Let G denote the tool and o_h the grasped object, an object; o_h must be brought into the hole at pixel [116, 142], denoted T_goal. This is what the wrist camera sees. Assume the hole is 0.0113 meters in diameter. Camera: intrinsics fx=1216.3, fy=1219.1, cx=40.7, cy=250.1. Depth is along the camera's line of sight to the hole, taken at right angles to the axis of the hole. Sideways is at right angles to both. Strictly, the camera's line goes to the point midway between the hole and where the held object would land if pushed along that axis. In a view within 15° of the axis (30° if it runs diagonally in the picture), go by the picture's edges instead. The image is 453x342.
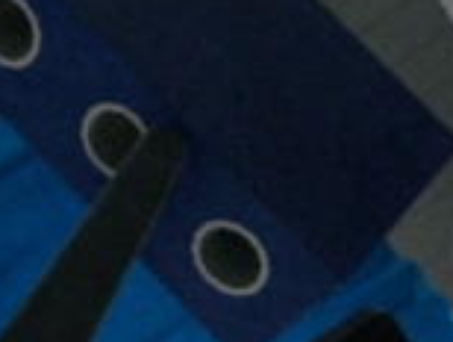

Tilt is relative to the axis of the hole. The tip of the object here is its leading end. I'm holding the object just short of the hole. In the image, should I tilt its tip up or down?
Down

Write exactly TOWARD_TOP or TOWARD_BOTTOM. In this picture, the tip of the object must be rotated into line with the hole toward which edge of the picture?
TOWARD_BOTTOM

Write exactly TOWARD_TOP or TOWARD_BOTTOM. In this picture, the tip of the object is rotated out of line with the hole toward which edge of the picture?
TOWARD_TOP

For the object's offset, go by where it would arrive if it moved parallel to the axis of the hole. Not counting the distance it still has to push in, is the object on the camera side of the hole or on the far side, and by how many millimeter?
On the camera side, 10.5 mm.
